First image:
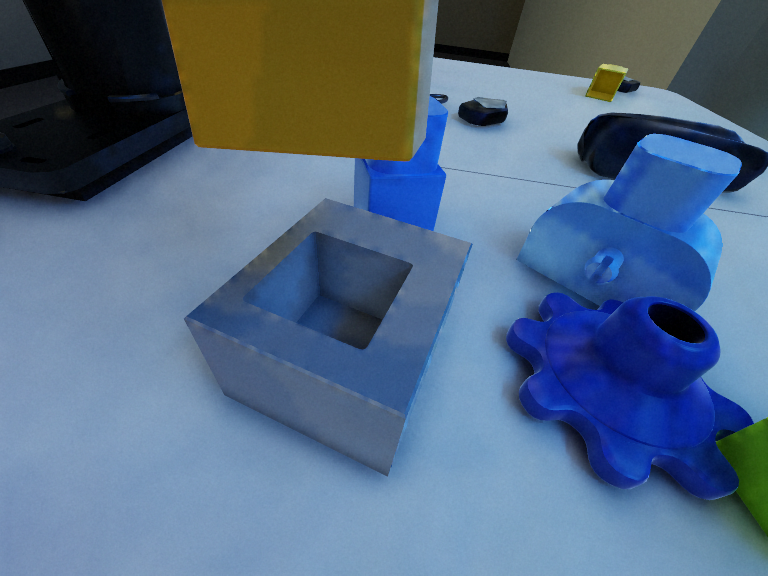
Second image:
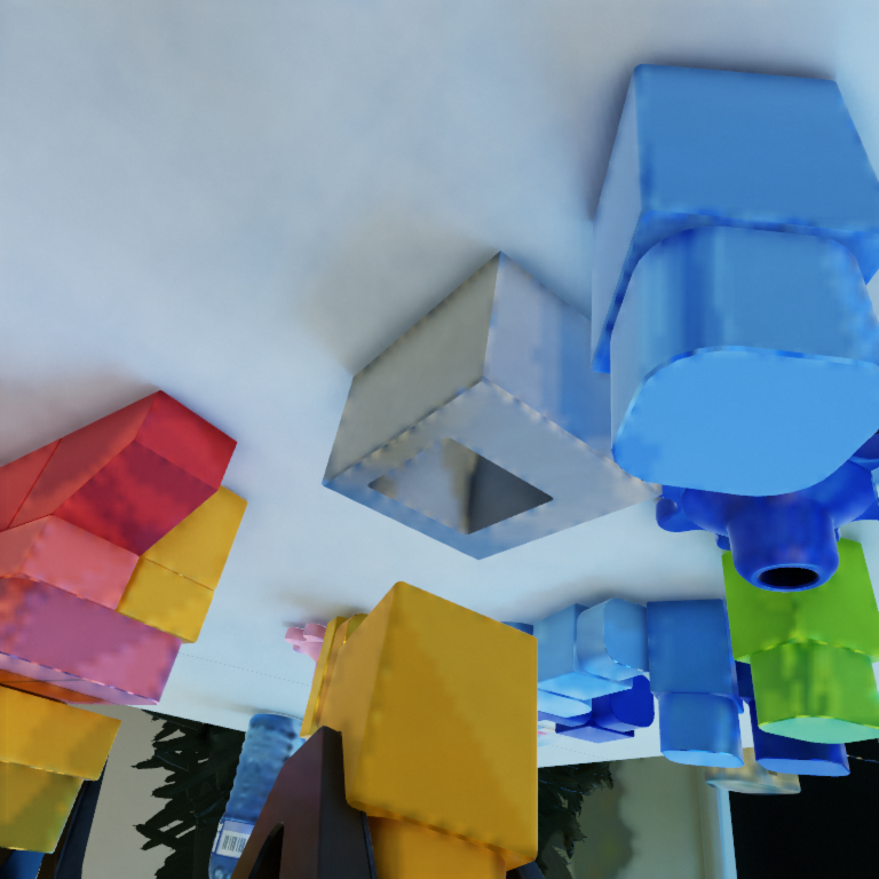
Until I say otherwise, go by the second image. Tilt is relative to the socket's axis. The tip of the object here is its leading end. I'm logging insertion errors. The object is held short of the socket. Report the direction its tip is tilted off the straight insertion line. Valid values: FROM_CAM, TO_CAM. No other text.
FROM_CAM
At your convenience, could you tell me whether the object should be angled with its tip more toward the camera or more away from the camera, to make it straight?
Toward
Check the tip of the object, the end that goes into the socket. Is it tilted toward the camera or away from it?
Away from it
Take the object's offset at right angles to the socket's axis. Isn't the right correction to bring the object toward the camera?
Yes
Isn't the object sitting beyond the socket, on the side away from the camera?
Yes
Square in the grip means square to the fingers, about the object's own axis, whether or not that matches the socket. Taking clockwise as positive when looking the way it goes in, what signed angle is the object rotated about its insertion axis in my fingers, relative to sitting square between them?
-10°
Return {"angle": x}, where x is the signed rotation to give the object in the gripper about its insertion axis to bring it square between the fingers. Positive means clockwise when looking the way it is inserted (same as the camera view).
{"angle": 10}
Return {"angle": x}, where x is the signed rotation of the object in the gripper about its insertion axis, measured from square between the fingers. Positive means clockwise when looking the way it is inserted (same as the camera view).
{"angle": -10}
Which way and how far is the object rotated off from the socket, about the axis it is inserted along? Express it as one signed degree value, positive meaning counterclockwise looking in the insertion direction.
+12°
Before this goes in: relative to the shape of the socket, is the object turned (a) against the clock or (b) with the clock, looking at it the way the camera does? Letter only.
a
